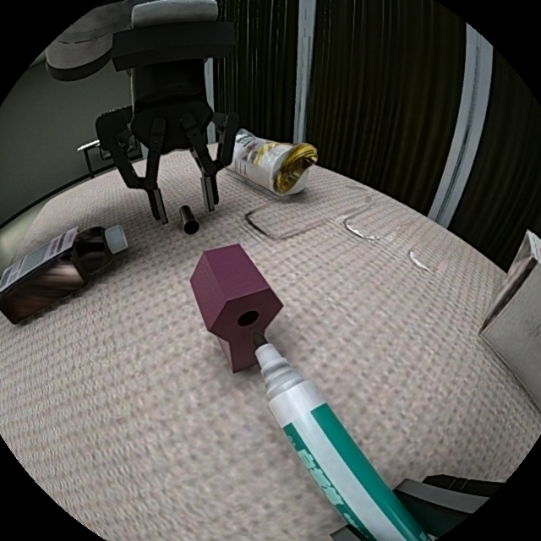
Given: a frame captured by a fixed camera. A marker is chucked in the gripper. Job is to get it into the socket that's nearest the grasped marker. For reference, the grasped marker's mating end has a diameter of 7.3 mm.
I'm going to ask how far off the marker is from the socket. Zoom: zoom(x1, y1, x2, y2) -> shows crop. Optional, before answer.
zoom(220, 280, 330, 390)
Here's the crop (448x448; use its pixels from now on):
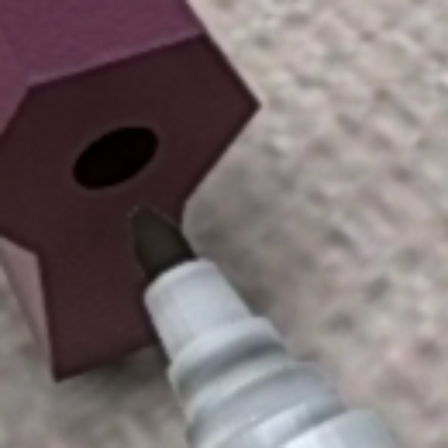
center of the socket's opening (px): [116, 158]
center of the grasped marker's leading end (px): [139, 211]
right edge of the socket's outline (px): [156, 136]
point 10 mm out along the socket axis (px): [164, 243]
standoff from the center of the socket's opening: 4.8 mm
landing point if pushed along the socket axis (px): [117, 172]
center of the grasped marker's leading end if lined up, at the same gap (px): [138, 198]
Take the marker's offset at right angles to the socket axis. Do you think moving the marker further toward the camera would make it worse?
No
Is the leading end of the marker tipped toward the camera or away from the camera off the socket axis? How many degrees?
0.9° away
